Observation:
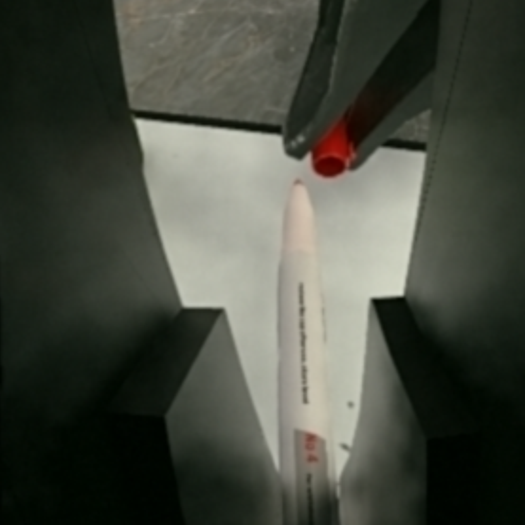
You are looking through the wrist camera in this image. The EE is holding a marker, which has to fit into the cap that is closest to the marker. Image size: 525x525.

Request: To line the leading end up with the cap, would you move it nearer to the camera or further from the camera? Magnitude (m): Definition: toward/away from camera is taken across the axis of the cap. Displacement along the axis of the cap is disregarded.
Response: Further, 0.003 m
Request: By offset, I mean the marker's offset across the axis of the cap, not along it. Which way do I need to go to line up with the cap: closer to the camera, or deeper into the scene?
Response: Deeper into the scene.
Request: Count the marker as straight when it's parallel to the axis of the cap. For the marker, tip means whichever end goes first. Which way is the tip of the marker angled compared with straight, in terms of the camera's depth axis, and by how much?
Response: Away from the camera, 11°
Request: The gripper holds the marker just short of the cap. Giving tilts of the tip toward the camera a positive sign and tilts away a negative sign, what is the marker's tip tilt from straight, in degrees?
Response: -11°
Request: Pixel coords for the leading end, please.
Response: [298, 180]
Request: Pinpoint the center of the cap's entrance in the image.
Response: [329, 166]
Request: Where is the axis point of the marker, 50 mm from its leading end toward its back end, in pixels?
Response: [301, 324]
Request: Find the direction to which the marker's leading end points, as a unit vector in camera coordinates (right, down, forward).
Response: [-0.10, -0.58, 0.81]
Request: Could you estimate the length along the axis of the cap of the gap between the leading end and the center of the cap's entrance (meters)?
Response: 0.007 m
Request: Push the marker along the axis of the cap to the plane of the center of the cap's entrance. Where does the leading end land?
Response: [297, 161]
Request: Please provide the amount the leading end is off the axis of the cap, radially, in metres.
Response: 0.009 m
